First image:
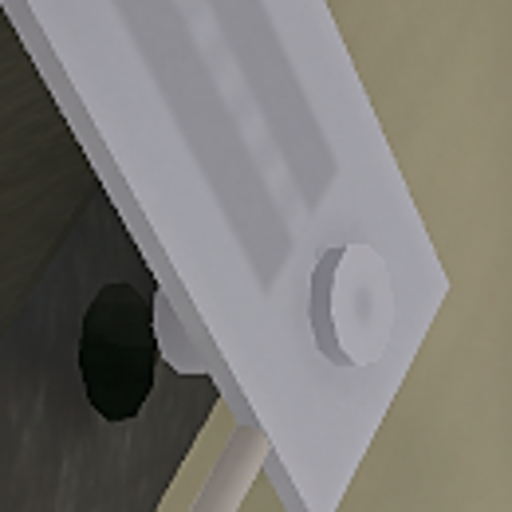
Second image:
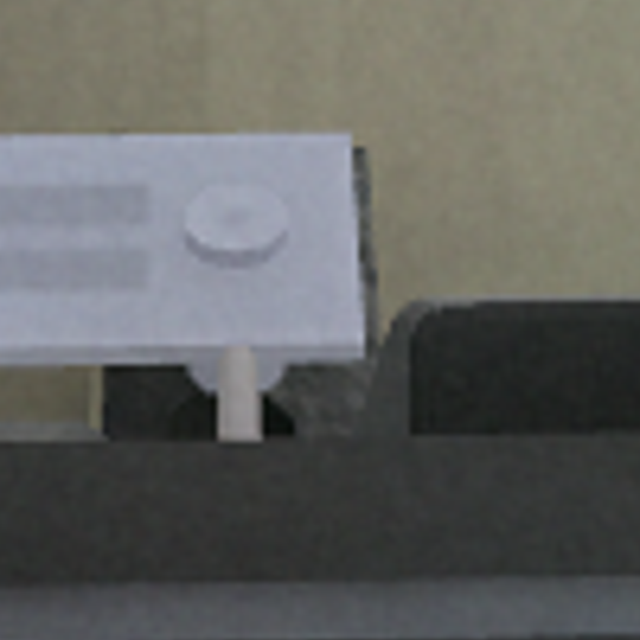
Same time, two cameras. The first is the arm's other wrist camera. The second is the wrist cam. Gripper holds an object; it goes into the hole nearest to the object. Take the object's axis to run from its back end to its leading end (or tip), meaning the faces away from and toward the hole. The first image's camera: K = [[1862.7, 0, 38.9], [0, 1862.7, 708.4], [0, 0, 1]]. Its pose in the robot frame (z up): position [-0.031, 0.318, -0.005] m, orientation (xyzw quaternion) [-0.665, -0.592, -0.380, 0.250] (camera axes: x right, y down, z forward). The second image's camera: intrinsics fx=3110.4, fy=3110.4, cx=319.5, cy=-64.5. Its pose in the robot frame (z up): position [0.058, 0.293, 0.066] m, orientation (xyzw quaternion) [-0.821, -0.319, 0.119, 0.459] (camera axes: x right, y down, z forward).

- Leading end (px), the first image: [184, 320]
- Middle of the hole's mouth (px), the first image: [119, 352]
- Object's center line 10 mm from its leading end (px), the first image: [332, 307]
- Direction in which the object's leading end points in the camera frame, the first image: [-0.76, -0.06, 0.64]
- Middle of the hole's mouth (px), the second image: [232, 431]
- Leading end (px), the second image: [236, 364]
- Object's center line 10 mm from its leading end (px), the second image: [235, 240]
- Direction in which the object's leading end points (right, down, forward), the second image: [-0.01, 0.83, 0.56]
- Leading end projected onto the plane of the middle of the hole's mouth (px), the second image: [232, 401]
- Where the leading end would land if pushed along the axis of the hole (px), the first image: [139, 320]

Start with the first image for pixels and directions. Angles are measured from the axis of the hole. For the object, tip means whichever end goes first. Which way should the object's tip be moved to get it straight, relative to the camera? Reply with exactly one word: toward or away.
toward

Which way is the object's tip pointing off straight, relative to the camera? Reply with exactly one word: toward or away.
away

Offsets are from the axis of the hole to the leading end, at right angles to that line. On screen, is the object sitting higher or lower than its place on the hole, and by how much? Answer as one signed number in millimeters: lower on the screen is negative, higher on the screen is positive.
+2 mm

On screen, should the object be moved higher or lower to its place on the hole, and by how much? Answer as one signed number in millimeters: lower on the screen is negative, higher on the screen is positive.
-2 mm

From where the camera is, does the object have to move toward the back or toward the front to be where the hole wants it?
front

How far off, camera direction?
2 mm too far from the camera.

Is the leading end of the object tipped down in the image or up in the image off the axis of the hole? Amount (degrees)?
Down, 4°

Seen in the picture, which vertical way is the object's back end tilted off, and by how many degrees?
Up, 4°

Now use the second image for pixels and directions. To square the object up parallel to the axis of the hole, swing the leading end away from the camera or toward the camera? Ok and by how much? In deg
0°
